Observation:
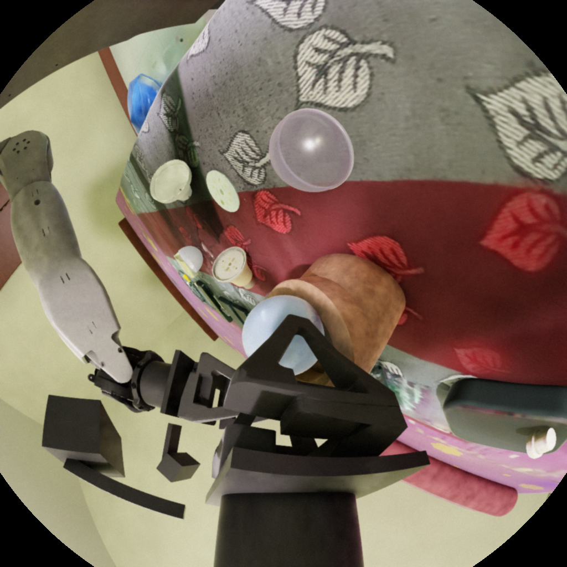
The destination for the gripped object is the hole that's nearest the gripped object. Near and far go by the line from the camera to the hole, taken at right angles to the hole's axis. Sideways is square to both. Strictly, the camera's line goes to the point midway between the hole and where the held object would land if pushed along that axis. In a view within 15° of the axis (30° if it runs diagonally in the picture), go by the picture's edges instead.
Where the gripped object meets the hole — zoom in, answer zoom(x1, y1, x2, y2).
zoom(200, 250, 400, 450)
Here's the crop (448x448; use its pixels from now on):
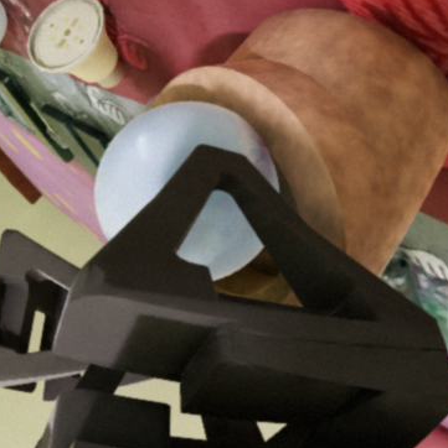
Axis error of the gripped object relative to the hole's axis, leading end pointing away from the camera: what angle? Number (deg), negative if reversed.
6
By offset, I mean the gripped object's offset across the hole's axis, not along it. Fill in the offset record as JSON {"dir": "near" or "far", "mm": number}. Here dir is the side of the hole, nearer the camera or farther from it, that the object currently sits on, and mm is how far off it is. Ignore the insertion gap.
{"dir": "near", "mm": 8.6}
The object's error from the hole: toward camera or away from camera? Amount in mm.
Toward camera, 8.6 mm.
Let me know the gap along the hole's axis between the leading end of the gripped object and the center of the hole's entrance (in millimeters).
4.6
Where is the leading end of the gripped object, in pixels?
(214, 184)
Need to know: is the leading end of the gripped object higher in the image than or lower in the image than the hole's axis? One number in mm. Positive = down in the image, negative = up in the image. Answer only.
-11.9
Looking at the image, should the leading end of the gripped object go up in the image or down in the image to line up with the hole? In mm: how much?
11.9 mm down
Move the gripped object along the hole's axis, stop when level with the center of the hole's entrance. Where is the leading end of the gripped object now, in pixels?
(224, 181)
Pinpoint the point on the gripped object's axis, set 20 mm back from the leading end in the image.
(169, 198)
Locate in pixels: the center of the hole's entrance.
(221, 217)
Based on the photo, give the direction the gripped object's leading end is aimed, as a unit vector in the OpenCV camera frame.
[0.73, -0.08, 0.68]
